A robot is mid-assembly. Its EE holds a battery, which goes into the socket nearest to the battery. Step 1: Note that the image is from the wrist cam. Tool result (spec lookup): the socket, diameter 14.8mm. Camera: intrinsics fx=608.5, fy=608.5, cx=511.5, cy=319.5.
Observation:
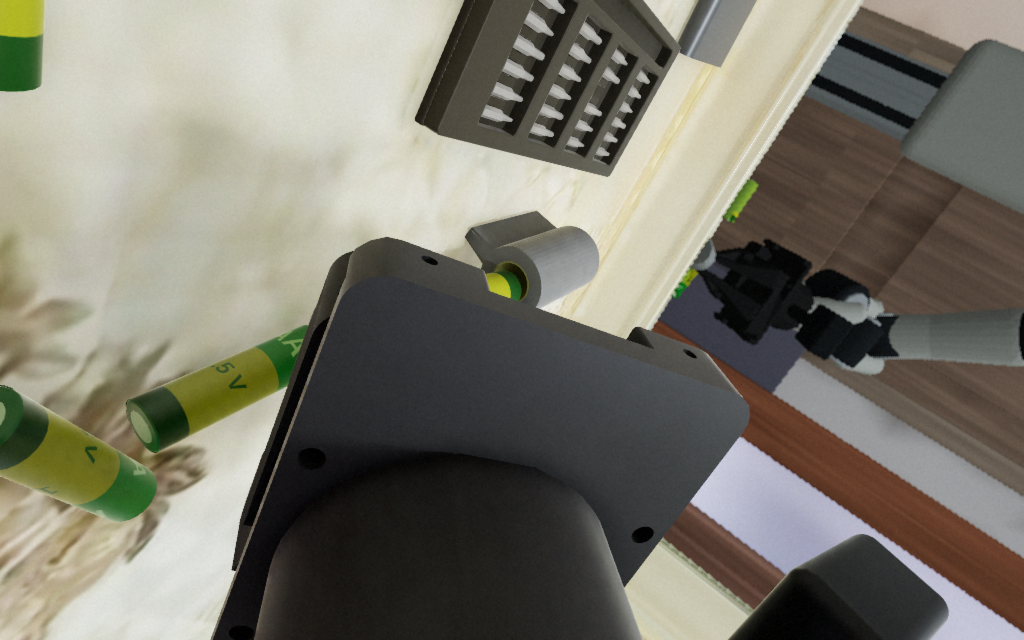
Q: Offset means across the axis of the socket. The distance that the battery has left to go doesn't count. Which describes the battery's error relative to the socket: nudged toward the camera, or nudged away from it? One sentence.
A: It's nudged away from the camera.
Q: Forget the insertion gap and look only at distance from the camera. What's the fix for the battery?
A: Move it toward the camera.
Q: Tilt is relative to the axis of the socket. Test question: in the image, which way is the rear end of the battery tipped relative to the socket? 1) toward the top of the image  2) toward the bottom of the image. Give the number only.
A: 1
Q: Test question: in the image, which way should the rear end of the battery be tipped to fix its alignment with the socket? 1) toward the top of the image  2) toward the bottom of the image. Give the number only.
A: 2
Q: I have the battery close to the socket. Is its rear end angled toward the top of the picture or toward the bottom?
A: Top
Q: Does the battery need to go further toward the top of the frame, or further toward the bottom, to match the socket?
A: Further toward the top
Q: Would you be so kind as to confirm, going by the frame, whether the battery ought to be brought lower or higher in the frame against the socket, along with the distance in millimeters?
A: Higher, 1.5 mm
